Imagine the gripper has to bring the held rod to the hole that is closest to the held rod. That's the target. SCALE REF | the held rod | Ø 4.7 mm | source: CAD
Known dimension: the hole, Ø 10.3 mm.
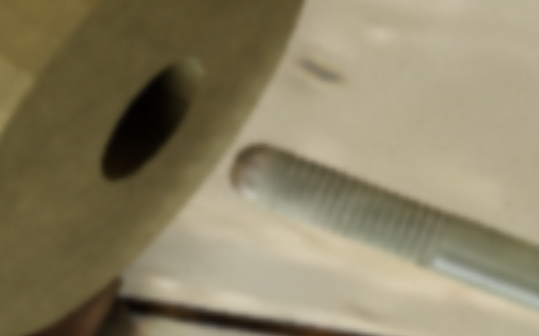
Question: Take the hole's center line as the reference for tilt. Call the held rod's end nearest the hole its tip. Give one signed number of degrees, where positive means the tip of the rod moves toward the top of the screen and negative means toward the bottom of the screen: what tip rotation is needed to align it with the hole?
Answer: 12

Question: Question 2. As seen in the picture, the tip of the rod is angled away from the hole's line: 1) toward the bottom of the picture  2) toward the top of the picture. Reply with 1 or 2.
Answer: 1

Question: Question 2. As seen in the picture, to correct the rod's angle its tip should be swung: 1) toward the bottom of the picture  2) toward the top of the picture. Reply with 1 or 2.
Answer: 2

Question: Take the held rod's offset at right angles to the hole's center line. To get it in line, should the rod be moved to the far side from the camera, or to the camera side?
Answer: To the camera side, 3.9 mm.

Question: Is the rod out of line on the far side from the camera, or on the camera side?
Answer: On the far side from the camera, 3.9 mm.

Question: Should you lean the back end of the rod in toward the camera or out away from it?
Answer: toward
